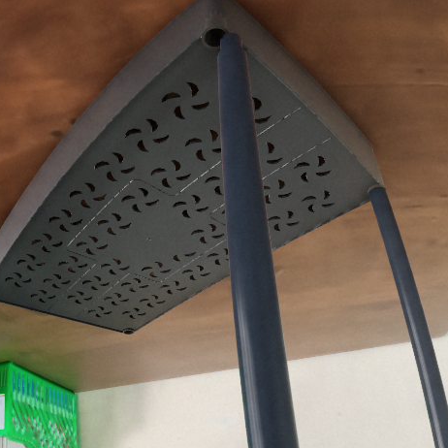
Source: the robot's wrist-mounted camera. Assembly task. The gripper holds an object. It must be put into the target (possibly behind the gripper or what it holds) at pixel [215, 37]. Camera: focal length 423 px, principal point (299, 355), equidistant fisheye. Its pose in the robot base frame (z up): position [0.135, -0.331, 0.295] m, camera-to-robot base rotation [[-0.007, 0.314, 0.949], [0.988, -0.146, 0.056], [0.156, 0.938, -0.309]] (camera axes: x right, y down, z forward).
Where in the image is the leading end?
(230, 41)
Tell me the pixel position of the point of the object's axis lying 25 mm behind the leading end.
(232, 62)
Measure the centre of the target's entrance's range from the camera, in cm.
26.6 cm
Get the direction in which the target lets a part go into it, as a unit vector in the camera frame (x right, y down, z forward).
[-0.16, -0.94, 0.31]
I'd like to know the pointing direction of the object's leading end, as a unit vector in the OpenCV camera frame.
[-0.14, -0.95, 0.29]
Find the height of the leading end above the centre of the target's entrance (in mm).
1.0
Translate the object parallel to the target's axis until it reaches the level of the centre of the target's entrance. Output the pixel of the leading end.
(230, 40)
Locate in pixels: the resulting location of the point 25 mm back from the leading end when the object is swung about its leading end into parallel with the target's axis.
(233, 62)
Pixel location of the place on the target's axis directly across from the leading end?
(215, 38)
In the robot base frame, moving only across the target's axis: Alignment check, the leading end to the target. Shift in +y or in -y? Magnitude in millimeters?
8.3 mm -y
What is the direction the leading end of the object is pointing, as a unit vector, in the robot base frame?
[-0.02, 0.01, -1.00]
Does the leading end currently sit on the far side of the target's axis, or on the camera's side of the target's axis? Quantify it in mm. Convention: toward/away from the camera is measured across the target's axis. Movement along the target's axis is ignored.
3.4 mm to the far side
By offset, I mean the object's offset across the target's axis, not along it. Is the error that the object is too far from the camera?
Yes
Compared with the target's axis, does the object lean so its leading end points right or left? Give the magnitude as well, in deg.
1° right
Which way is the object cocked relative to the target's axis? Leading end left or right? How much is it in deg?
1° right
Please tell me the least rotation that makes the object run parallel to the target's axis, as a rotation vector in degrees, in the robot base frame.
[-1, -1, 0]
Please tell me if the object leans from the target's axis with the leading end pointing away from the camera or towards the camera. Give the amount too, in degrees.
1° towards
